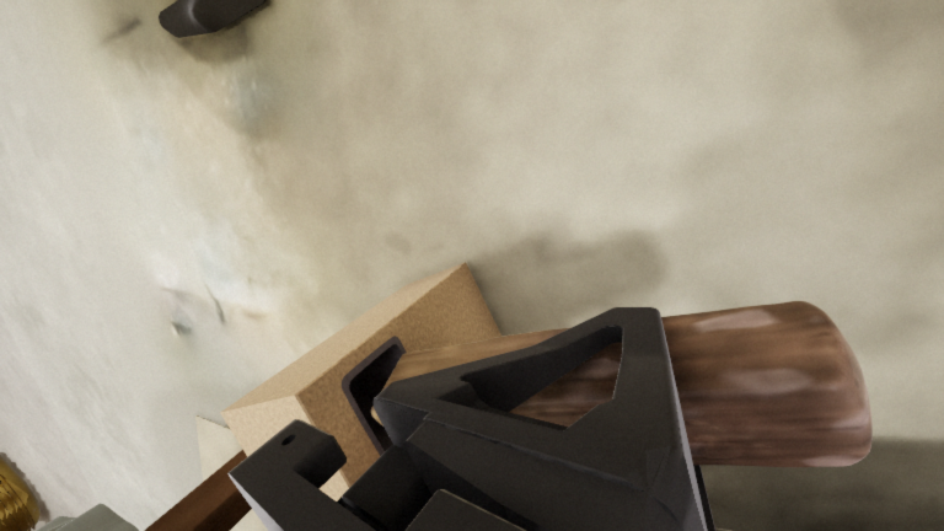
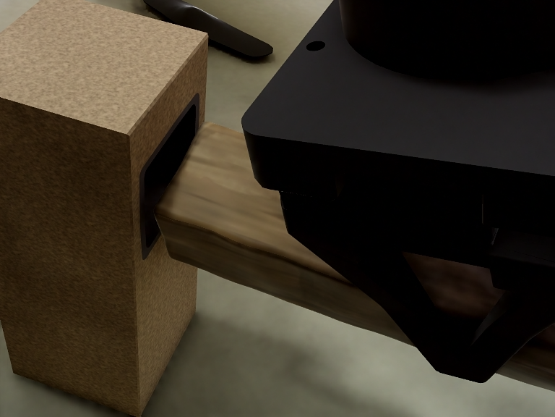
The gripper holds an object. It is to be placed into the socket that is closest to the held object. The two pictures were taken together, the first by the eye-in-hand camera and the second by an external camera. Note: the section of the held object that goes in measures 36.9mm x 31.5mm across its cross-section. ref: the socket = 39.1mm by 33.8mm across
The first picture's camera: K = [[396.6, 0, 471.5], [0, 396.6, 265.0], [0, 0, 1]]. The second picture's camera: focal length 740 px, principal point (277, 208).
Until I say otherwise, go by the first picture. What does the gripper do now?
Tilt the object's rear end 4° toward the top of the picture, pivoting on its leading end. Roll it 18° clockwise, as seen from its rear end. Shift the object 3.9 mm toward the top of the picture and 2.2 mm to the near side. Then push it straight in.

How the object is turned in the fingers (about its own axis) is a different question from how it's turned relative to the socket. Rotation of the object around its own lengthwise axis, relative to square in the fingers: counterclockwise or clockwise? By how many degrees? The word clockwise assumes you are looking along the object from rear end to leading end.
13° counterclockwise

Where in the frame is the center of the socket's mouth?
(394, 399)

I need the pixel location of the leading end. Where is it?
(409, 406)

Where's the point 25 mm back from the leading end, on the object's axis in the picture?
(456, 403)

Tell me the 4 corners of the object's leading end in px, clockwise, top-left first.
(400, 351), (443, 401), (418, 464), (366, 413)

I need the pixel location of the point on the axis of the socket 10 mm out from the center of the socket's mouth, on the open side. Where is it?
(410, 396)

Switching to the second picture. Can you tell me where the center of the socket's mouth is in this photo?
(171, 175)

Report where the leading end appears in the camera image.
(184, 189)

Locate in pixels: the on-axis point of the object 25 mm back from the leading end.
(257, 214)

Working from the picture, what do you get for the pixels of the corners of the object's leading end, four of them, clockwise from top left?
(202, 116), (212, 171), (165, 259), (149, 210)

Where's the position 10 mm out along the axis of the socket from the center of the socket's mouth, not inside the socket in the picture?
(200, 184)

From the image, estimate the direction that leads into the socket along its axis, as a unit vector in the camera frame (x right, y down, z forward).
[-0.95, -0.28, 0.15]

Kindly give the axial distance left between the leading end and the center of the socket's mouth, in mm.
6.3

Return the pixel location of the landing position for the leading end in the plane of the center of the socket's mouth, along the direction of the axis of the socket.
(165, 183)

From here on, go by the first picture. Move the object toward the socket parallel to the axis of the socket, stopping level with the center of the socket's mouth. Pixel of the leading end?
(398, 408)
